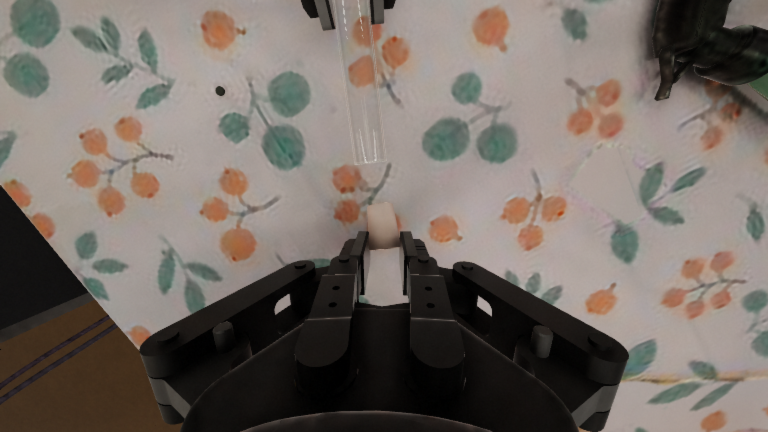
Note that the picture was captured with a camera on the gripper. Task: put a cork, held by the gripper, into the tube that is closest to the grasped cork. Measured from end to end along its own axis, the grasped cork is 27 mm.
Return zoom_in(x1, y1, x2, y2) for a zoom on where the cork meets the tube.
zoom_in(310, 90, 470, 250)
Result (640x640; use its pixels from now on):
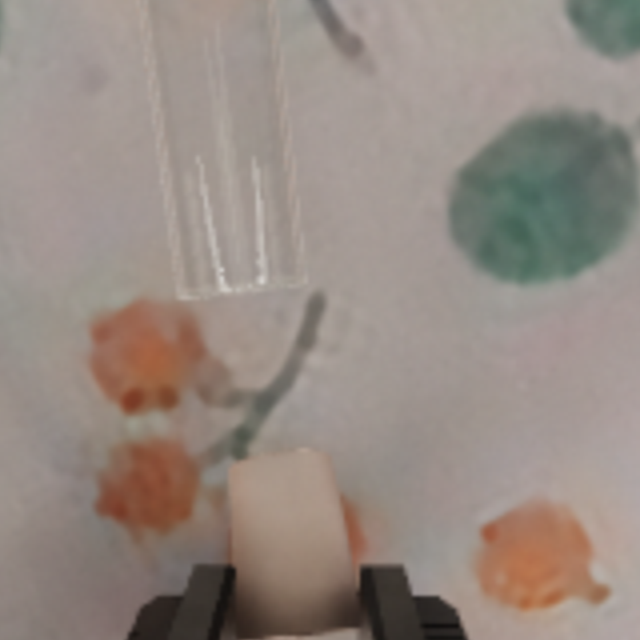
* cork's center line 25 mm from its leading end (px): (299, 622)
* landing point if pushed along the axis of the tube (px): (259, 290)
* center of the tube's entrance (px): (242, 292)
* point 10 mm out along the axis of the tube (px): (251, 359)
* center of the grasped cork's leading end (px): (280, 460)
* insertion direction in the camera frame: [-0.12, -0.98, -0.19]
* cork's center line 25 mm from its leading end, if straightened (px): (298, 615)
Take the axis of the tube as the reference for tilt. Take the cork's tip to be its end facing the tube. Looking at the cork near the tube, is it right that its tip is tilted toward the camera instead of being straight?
No
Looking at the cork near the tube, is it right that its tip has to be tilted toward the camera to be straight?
Yes
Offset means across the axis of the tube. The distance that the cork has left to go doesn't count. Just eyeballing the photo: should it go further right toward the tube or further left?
It should go further left.
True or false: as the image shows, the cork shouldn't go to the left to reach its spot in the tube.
False
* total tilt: 19°
